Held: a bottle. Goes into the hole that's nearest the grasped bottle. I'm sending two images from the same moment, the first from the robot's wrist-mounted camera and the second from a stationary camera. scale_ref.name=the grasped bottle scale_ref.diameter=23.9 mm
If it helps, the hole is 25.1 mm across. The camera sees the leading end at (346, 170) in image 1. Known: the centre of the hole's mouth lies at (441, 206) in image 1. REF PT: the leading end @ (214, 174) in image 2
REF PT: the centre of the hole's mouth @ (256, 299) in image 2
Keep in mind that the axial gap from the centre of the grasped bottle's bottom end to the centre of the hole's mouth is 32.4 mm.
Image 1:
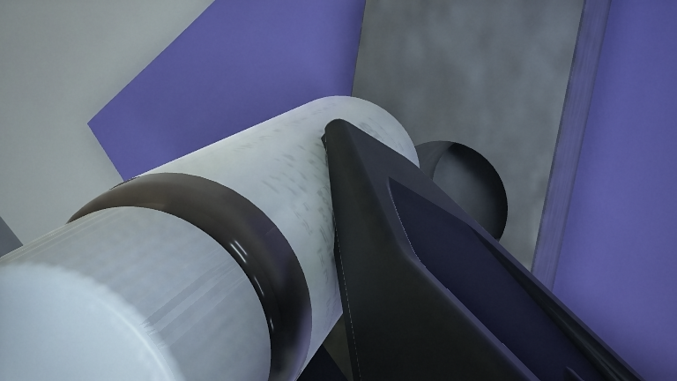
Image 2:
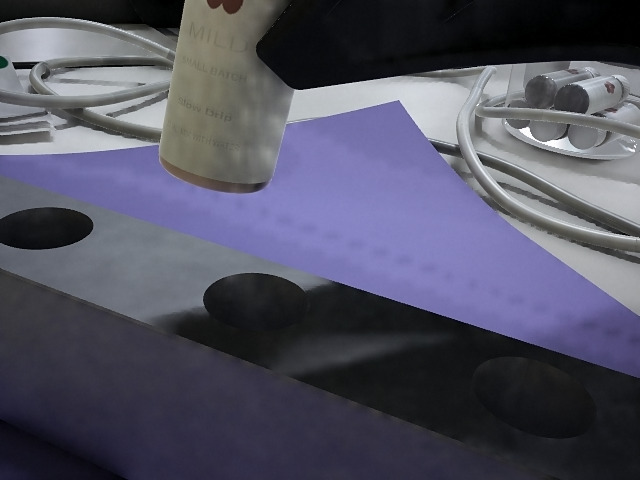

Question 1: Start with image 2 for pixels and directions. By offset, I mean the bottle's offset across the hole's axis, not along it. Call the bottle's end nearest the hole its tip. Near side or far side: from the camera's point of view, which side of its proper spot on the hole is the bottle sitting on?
Near side

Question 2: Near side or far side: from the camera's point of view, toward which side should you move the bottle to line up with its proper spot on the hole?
Far side

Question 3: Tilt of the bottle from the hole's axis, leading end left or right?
Left

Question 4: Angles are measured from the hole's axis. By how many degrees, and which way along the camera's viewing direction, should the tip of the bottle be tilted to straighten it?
4.0° away from the camera

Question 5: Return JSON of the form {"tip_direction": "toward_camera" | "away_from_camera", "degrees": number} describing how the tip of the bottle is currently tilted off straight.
{"tip_direction": "toward_camera", "degrees": 4.0}

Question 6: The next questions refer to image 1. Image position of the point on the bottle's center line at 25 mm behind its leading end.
(296, 211)

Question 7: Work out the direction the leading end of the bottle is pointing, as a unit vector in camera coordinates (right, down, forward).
[0.26, -0.23, 0.94]

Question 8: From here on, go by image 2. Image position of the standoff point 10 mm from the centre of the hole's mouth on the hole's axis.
(259, 263)

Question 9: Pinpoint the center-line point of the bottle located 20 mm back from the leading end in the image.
(234, 79)

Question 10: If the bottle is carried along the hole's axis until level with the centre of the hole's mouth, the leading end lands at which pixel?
(209, 305)

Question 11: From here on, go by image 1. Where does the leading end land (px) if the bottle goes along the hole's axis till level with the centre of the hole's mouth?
(408, 157)

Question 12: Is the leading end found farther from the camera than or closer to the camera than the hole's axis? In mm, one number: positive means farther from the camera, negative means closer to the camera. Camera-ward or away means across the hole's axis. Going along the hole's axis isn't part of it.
3.0

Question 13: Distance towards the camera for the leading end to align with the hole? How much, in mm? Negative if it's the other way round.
3.0

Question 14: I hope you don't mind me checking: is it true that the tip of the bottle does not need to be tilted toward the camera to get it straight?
No

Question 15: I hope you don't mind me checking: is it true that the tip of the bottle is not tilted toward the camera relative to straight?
Yes
